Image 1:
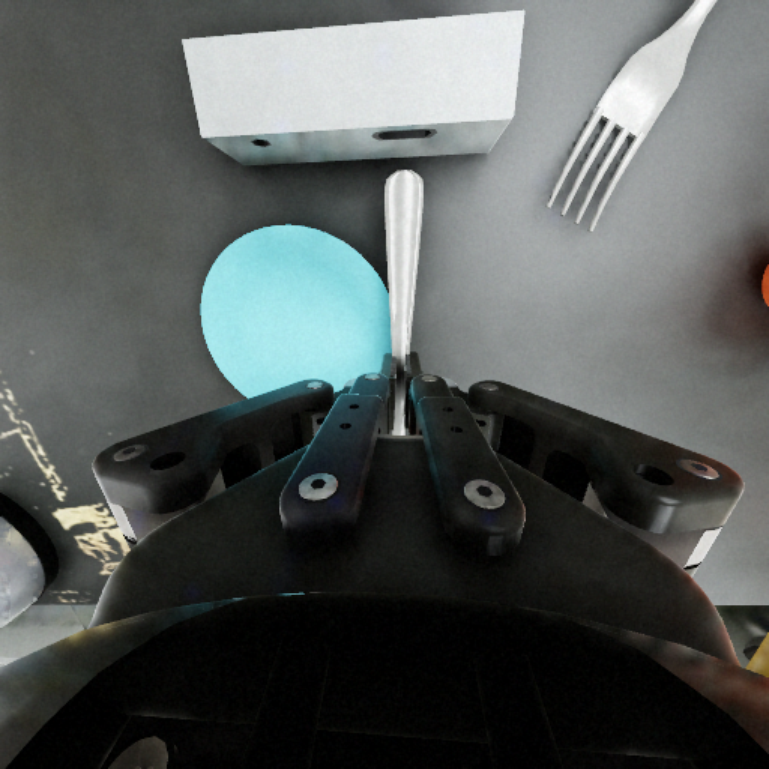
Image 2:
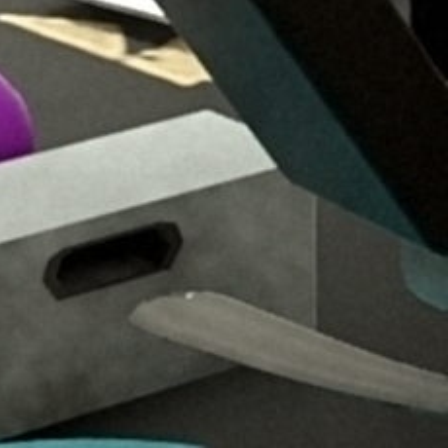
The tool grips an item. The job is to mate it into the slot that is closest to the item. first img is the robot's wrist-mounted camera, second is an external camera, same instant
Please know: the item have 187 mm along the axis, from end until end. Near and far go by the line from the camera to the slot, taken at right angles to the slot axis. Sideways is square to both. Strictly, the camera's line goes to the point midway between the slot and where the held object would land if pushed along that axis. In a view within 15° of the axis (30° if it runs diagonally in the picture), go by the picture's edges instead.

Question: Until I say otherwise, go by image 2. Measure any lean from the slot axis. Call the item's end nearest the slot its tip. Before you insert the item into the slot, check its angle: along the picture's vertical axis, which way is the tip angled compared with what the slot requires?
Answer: Down
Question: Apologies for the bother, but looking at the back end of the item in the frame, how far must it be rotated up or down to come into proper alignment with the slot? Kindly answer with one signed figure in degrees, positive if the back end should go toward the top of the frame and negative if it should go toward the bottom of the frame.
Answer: -4°
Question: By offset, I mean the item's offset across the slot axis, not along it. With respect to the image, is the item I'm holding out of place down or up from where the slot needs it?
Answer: down
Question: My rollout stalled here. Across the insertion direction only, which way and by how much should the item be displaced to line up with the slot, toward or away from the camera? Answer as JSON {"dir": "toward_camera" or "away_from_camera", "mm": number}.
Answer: {"dir": "toward_camera", "mm": 2}
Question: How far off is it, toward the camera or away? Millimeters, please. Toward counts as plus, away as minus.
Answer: -2 mm
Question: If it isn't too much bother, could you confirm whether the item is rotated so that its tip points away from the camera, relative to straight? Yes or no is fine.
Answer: Yes
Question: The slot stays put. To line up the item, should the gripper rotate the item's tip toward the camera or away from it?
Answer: Rotate the tip 4° toward the camera.
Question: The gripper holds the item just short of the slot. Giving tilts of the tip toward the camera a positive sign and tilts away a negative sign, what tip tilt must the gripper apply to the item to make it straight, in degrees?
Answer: +4°
